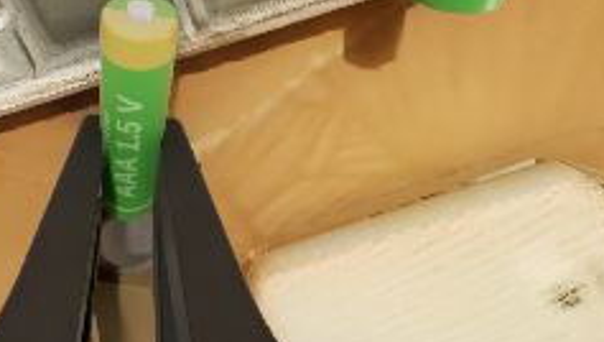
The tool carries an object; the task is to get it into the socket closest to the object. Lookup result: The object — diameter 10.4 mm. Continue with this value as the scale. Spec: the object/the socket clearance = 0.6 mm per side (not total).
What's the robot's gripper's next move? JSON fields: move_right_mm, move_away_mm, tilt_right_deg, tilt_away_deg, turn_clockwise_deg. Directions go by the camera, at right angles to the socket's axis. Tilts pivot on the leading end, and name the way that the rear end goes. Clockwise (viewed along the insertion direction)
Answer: {"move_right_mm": -0.4, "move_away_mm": -3.5, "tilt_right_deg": -5, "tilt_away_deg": 11, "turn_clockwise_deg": 0}
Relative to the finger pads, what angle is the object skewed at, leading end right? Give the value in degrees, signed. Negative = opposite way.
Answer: 0
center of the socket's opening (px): (129, 239)
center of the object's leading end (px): (127, 195)
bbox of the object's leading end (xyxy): [99, 171, 155, 222]
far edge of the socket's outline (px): (127, 213)
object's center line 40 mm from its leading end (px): (138, 33)
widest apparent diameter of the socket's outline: 62 px
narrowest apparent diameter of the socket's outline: 53 px
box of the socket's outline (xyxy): [98, 213, 160, 267]
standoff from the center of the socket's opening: 8 mm
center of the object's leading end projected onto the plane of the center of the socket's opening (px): (129, 223)
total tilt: 12°
